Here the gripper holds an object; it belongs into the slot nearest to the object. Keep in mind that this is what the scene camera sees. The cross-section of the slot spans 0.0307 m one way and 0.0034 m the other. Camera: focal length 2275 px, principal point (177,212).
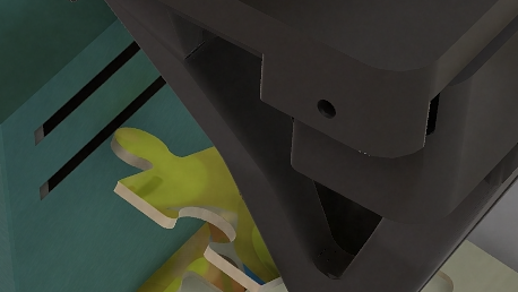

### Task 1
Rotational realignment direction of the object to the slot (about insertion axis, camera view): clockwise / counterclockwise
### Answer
counterclockwise

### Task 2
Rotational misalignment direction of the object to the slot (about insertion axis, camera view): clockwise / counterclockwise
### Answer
clockwise

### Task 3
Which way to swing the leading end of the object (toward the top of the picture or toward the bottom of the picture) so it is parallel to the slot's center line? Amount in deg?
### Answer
Down, 1°
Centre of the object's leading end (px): (118,133)
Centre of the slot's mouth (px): (111,127)
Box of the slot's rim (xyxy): [47, 64, 172, 192]
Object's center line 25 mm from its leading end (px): (235,217)
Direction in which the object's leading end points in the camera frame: [-0.76, -0.55, 0.36]
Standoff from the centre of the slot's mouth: 1.2 mm
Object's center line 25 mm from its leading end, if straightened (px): (235,215)
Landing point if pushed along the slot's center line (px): (112,129)
